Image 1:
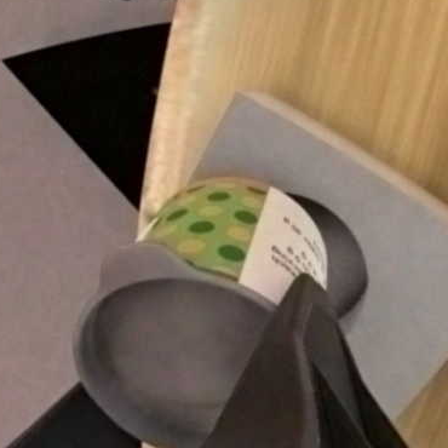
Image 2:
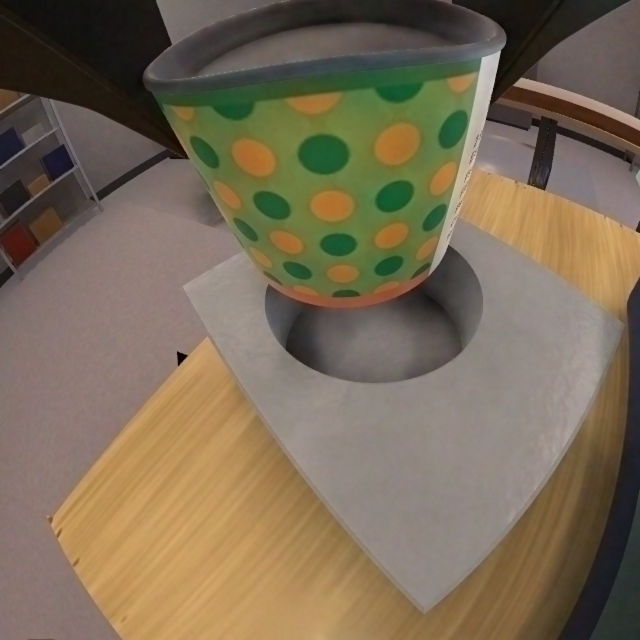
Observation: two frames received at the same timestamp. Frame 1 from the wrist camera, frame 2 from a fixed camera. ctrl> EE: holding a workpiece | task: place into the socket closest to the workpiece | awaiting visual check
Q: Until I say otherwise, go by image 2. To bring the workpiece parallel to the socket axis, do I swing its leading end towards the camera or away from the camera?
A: towards

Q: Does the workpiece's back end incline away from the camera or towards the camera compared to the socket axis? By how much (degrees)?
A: towards, 15°

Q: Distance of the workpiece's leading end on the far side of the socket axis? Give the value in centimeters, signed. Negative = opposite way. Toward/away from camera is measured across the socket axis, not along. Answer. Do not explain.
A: 1.38

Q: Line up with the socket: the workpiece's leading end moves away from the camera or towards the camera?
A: towards
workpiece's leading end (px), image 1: (234, 262)
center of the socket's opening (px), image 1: (278, 280)
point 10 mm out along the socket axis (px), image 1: (271, 289)
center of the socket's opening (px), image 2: (373, 284)
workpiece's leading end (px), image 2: (345, 215)
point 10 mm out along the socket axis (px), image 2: (373, 256)
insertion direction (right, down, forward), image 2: [0.13, 0.64, 0.76]
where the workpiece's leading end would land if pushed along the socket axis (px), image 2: (349, 255)
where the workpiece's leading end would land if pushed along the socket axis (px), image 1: (247, 250)

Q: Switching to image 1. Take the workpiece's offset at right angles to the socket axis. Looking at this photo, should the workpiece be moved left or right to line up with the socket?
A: It should be moved right.

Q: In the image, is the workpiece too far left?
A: Yes

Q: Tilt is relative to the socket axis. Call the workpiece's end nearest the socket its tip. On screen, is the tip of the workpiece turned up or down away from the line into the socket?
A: up
